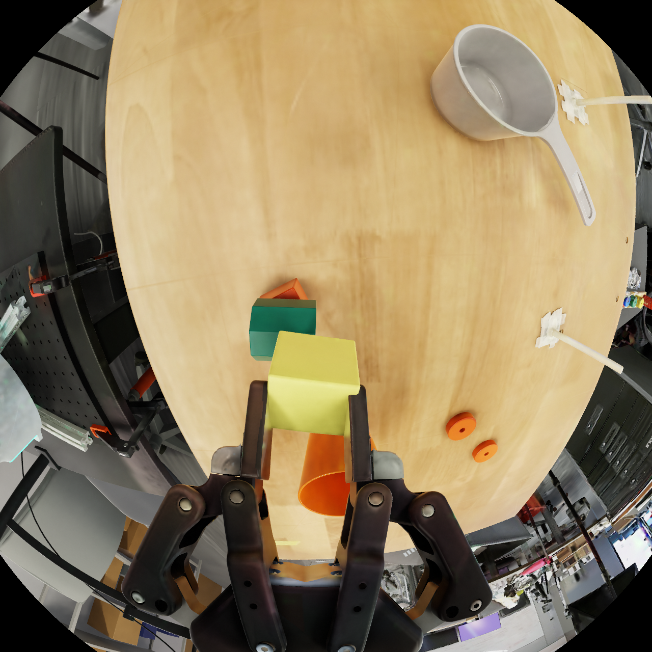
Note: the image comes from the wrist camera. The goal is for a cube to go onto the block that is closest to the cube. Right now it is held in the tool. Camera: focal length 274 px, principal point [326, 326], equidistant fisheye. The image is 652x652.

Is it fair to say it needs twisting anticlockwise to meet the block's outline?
Yes
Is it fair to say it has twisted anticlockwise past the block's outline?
No
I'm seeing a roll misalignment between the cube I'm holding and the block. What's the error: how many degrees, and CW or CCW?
5.4° CW
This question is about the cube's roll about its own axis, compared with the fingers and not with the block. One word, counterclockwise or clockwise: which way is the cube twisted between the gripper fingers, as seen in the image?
clockwise
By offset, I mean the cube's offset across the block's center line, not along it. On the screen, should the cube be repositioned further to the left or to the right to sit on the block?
It should be repositioned further to the left.
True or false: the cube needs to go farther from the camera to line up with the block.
True
